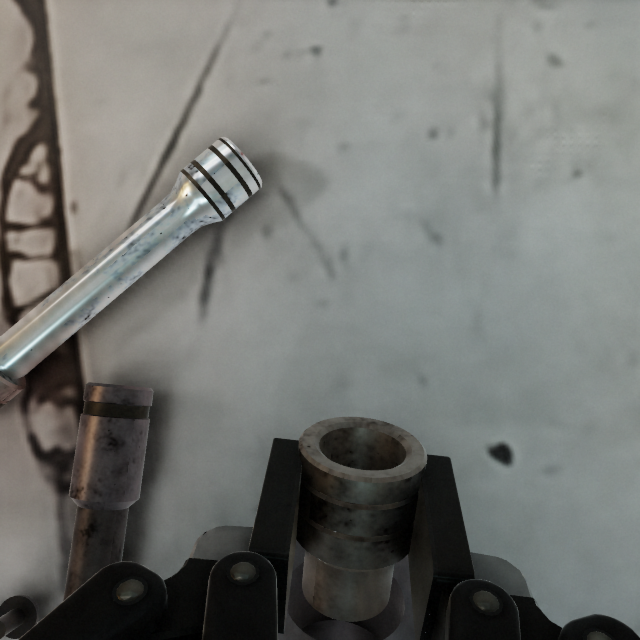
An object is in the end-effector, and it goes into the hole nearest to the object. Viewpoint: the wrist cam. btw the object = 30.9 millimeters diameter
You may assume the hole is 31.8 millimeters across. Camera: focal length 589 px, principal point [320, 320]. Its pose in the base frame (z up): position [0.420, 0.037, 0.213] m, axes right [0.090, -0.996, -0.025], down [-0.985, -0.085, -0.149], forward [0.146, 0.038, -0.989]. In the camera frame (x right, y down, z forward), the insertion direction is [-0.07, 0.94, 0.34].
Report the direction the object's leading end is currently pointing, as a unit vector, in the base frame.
[-0.91, 0.02, -0.42]
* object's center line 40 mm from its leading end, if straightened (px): [359, 457]
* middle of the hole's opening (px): [344, 595]
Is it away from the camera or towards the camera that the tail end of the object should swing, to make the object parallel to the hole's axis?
towards
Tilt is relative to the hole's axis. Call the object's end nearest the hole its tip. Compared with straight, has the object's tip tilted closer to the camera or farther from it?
Closer to the camera.
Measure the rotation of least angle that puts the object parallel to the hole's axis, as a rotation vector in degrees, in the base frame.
[0, -3, 1]
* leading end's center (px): [345, 589]
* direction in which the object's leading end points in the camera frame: [-0.09, 0.95, 0.29]
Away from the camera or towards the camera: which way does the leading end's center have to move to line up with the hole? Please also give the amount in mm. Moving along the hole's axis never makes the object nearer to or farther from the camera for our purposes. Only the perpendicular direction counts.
0 mm
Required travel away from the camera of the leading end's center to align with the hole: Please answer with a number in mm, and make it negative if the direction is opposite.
0
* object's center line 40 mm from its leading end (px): [361, 453]
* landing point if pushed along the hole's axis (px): [344, 597]
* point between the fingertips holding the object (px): [357, 482]
